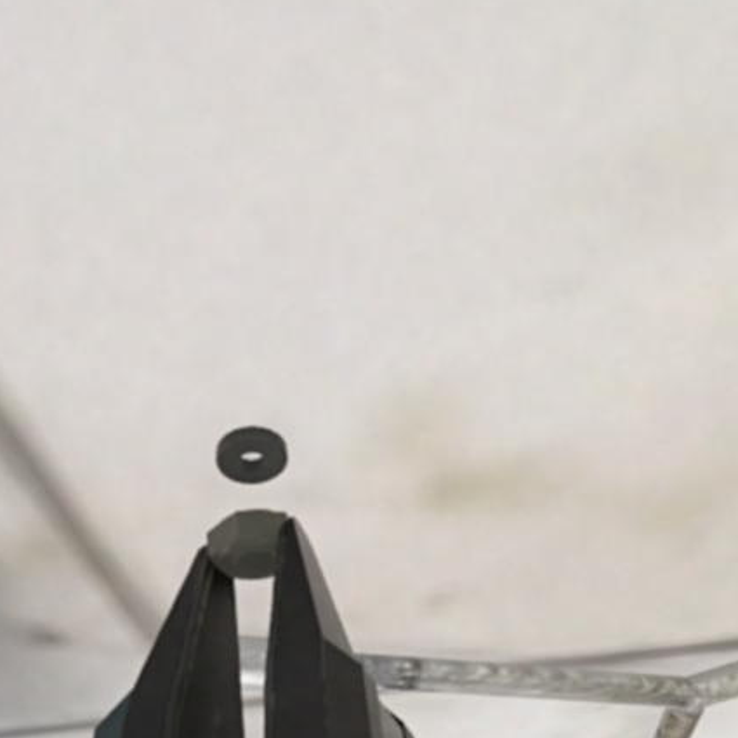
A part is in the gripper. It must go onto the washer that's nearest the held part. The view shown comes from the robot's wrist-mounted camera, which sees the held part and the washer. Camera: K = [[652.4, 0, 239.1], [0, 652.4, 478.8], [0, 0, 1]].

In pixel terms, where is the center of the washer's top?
[252, 462]
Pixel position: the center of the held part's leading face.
[253, 528]
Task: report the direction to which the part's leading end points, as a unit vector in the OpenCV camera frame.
[-0.08, -0.82, 0.56]
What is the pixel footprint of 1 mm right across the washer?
5.6
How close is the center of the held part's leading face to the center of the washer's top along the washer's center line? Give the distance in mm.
12.4 mm
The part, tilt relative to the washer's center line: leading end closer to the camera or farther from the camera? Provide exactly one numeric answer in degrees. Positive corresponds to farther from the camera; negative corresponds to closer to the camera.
-6
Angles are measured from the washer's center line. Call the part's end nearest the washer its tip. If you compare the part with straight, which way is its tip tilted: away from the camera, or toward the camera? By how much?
Toward the camera, 6 degrees
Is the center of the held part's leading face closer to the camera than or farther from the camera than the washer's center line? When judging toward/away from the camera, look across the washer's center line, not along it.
Farther
